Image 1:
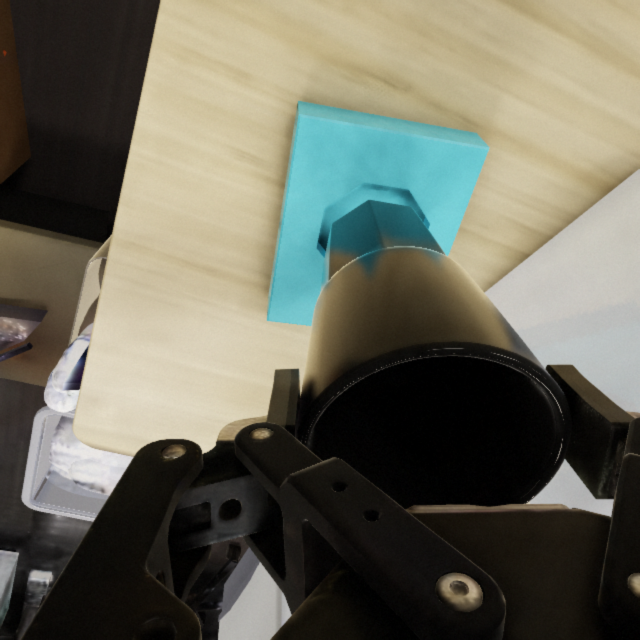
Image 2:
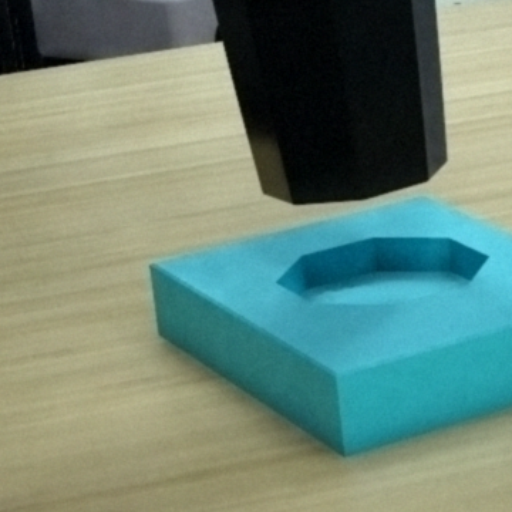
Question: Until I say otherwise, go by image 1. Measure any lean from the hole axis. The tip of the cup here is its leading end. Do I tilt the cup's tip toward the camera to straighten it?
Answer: Yes.
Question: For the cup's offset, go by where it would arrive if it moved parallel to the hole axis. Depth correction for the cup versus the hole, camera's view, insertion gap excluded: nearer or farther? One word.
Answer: farther
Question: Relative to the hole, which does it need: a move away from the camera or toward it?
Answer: away
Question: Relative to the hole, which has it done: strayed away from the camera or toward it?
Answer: toward
